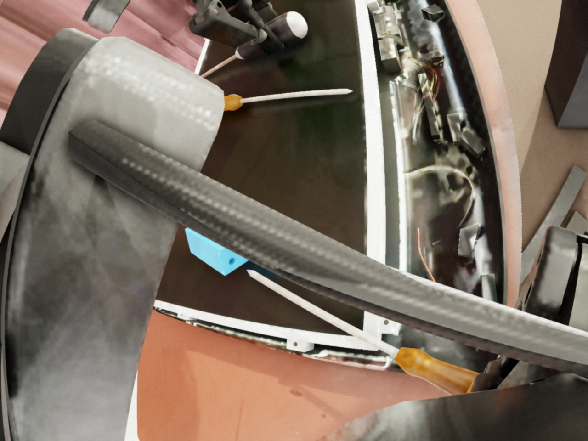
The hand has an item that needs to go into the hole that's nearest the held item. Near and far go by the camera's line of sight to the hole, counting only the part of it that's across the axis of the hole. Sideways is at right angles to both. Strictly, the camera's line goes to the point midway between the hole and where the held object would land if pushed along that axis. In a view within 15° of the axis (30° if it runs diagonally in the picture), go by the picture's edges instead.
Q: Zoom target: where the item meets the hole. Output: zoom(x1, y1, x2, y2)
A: zoom(210, 230, 310, 330)
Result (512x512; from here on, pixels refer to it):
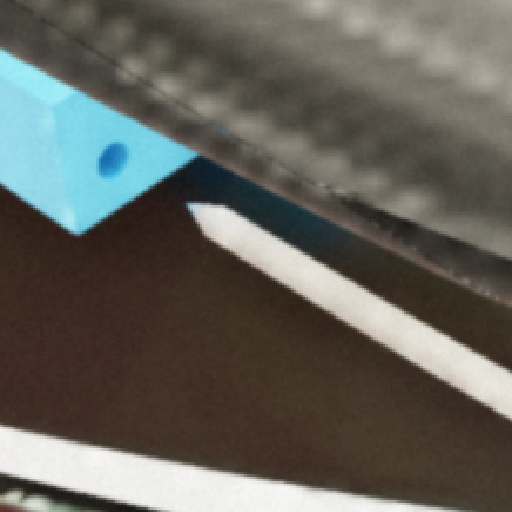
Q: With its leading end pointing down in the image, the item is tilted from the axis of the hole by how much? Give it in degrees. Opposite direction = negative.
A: -1
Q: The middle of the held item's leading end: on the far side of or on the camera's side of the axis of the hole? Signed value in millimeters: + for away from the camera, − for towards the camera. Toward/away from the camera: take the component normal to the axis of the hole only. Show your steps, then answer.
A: Leading end at x=185, y=202, hole at x=113, y=161
Gap along the axis ≈ 9.7 mm
Pushed straight in, it lands at x=140, y=175
Its miss has a component of 31.0 px away from the camera
Scale that way ≈ 4.57 px/mm
Offset = 31.0 / 4.57 = 6.8 mm
Answer: +6.8
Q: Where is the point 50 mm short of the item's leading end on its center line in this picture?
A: x=460, y=367
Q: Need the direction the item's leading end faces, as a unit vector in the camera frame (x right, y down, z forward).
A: [-0.76, -0.30, 0.57]
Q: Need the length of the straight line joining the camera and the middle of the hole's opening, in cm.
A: 21.1 cm
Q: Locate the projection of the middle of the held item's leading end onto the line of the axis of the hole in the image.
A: x=158, y=188
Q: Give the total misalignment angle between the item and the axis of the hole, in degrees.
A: 1°
